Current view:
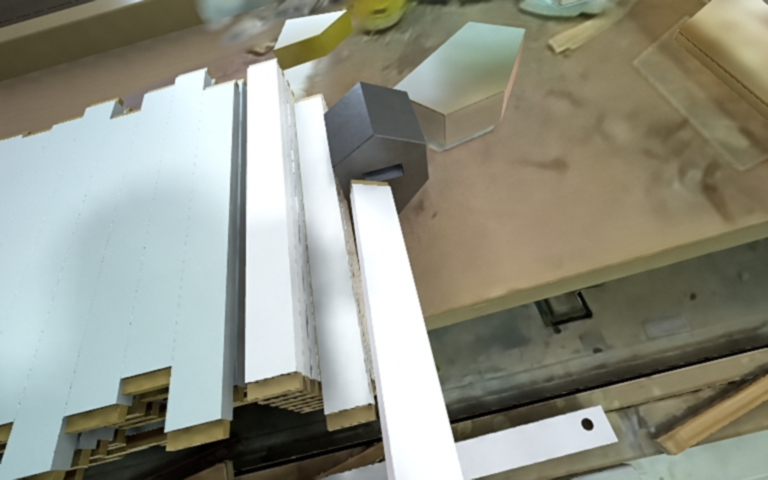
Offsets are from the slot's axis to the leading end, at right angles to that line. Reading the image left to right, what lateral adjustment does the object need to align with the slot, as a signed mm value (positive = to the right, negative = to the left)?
+10 mm
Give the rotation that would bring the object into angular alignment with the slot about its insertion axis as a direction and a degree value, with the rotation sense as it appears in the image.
anticlockwise 23 deg
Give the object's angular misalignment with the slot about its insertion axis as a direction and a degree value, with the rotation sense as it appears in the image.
clockwise 23 deg
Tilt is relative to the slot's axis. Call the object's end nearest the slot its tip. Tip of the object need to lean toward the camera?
Yes
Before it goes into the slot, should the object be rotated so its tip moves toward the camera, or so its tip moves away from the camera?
It should be rotated so its tip moves toward the camera.
